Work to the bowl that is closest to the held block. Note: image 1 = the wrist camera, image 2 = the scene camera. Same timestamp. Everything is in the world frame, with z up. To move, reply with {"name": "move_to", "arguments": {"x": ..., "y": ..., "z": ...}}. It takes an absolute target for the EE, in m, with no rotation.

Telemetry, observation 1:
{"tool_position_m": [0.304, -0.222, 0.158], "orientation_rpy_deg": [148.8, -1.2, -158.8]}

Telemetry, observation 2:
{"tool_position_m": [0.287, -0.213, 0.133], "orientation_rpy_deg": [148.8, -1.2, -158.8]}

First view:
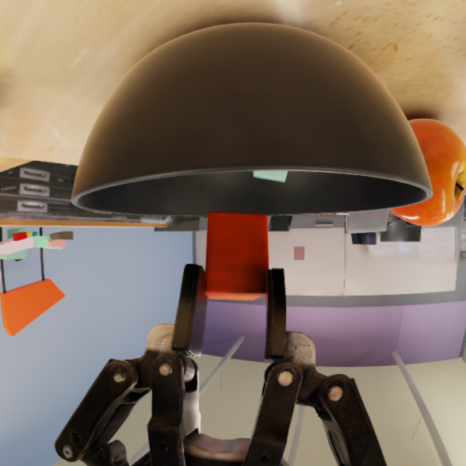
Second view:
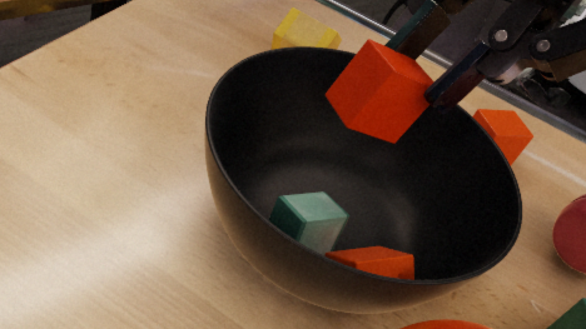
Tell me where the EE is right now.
[0.287, -0.213, 0.133]
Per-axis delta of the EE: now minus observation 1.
[-0.017, 0.009, -0.025]
